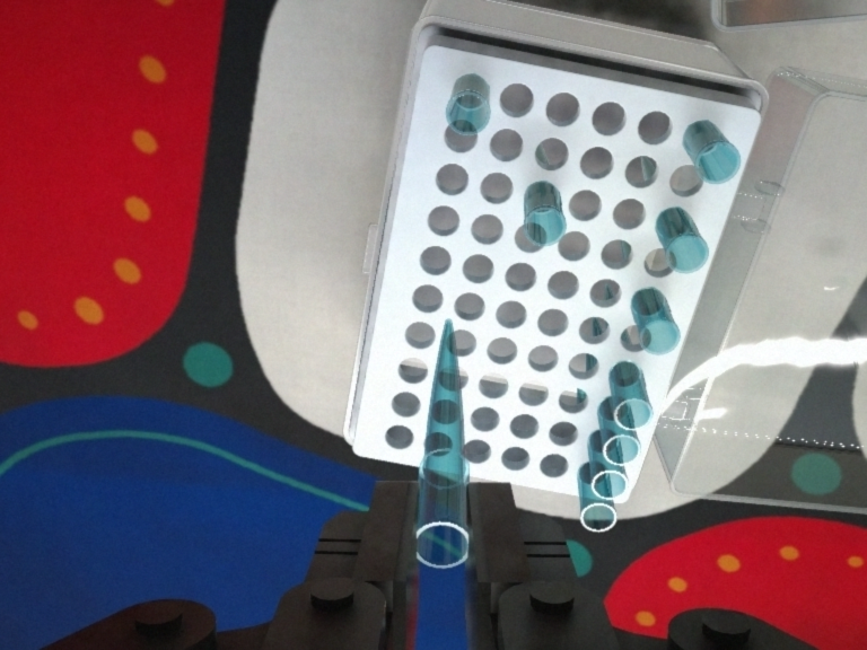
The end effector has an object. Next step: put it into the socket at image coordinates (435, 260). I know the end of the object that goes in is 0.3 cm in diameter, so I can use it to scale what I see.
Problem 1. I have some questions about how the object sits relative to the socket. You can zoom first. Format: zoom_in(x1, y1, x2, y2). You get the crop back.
zoom_in(380, 180, 620, 420)
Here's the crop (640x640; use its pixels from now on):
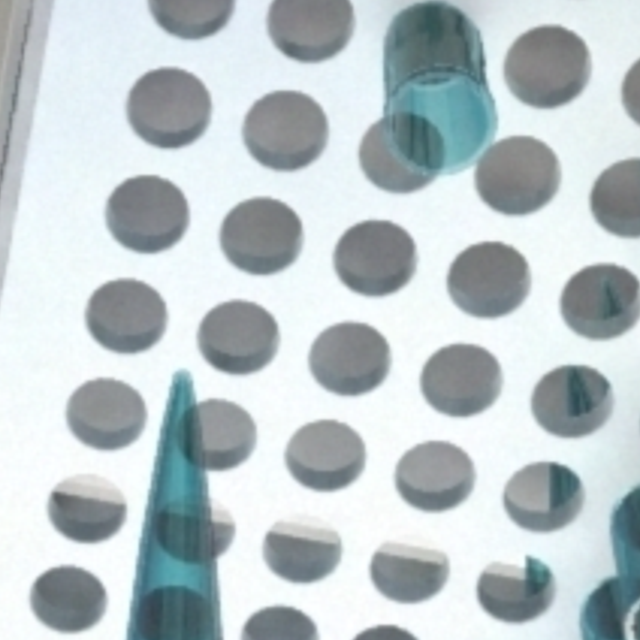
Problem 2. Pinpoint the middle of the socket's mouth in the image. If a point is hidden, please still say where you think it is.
[147, 214]
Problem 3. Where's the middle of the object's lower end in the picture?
[182, 377]
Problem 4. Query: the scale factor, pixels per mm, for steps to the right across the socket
11.0
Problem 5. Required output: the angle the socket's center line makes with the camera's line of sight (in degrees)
24
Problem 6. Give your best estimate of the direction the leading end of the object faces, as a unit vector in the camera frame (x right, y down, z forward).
[0.03, -0.47, 0.88]
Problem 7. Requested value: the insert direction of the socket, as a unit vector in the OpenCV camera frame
[0.05, -0.46, 0.89]
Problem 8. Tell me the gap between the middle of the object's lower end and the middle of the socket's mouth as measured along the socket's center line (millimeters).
32.3
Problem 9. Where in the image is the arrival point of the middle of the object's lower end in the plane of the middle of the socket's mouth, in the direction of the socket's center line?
[196, 214]
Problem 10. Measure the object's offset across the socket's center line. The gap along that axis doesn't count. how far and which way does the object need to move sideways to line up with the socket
4.4 mm left
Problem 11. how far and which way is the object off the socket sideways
4.4 mm right
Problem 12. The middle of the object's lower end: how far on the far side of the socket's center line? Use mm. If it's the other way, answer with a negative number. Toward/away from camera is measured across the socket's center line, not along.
-0.5
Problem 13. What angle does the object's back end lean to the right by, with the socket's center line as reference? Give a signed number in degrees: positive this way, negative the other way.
1
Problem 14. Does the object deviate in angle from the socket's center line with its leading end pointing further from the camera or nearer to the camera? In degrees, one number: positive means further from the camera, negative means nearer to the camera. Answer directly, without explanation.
-1
